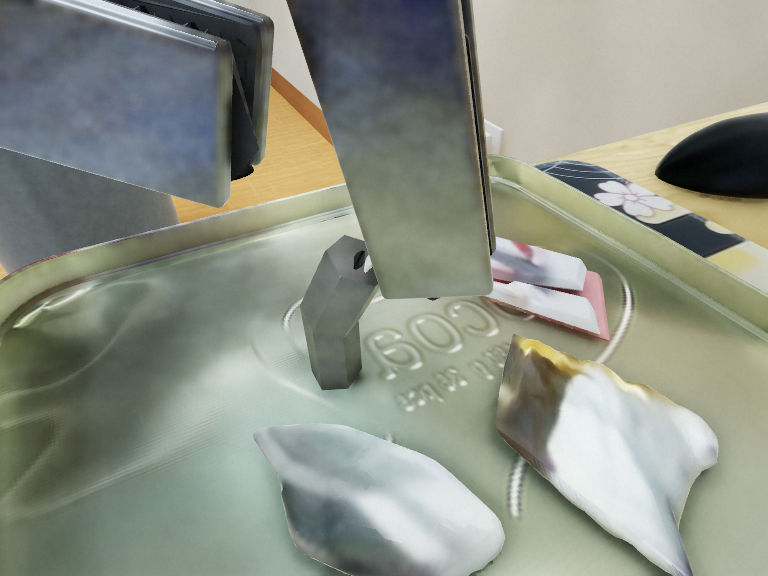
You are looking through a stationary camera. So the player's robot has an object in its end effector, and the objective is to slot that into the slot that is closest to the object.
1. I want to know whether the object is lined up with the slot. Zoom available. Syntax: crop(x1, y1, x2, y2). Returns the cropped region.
crop(310, 210, 410, 310)
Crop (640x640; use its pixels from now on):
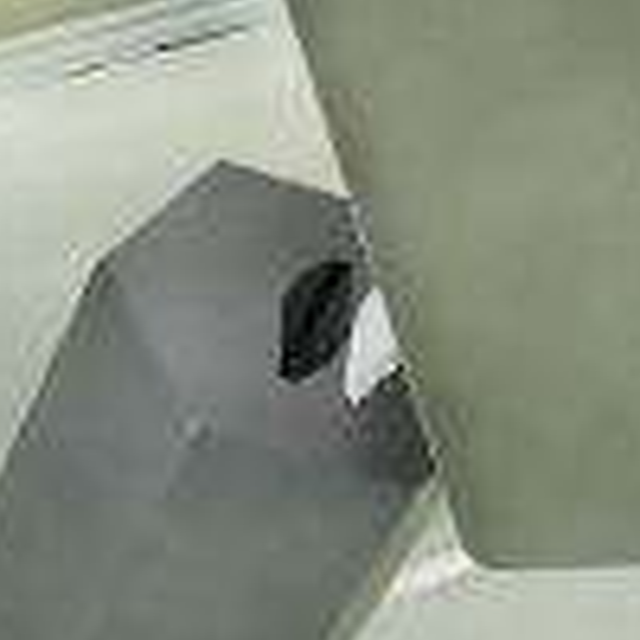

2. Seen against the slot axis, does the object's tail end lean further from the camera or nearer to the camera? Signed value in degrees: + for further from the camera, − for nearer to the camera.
-5

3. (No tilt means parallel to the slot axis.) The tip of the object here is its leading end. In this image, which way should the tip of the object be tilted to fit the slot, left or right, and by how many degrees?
Right, 9 degrees

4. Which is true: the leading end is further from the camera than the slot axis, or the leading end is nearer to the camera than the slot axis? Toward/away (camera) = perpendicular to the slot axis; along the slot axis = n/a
Nearer

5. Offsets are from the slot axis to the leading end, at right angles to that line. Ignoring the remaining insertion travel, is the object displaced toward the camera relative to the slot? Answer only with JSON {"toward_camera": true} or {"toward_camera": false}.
{"toward_camera": true}

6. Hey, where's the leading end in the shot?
(362, 350)

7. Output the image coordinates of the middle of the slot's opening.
(315, 318)

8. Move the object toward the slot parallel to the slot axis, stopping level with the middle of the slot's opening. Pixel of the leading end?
(356, 361)
